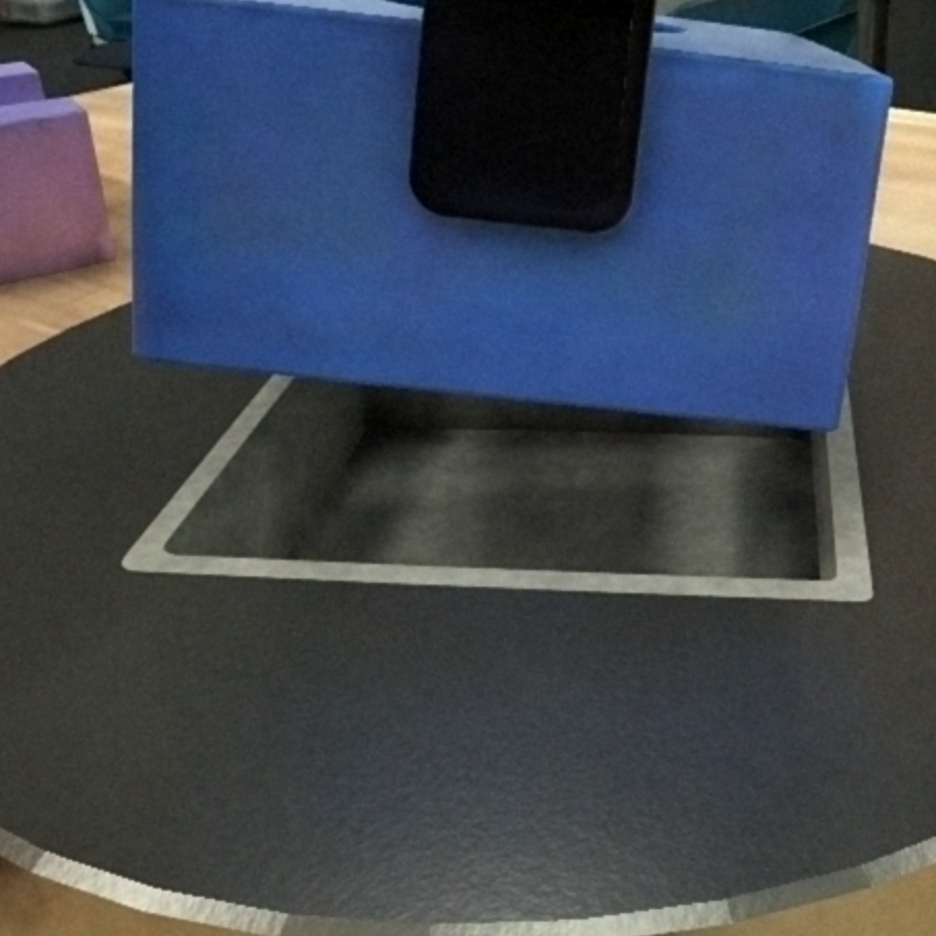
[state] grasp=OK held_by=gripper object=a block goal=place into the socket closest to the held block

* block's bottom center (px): [509, 305]
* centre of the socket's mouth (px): [540, 412]
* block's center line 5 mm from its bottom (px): [512, 268]
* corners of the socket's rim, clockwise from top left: [351, 304], [815, 310], [839, 582], [153, 555]
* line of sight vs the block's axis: 75 degrees
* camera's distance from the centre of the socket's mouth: 17.7 cm
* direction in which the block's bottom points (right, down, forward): [-0.11, 0.95, 0.29]
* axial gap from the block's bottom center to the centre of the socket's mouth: 15.3 mm
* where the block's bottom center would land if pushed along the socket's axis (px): [516, 407]

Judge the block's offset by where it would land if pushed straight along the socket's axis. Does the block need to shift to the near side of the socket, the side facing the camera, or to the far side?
near

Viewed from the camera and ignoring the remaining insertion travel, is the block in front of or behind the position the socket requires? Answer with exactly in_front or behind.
behind

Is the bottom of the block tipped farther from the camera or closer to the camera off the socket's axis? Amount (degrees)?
6 degrees closer

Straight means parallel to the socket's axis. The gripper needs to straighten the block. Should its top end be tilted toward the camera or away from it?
toward

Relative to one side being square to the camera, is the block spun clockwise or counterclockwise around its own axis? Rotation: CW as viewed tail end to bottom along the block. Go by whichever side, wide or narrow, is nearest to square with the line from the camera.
clockwise

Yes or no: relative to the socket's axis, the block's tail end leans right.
yes

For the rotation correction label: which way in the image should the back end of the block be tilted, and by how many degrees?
Left, 9°

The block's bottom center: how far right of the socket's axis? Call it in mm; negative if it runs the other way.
-3.3

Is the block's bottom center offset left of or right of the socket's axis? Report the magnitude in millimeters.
3.3 mm left

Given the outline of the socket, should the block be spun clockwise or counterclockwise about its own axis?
clockwise

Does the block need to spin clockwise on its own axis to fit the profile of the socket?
yes
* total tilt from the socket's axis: 11 degrees
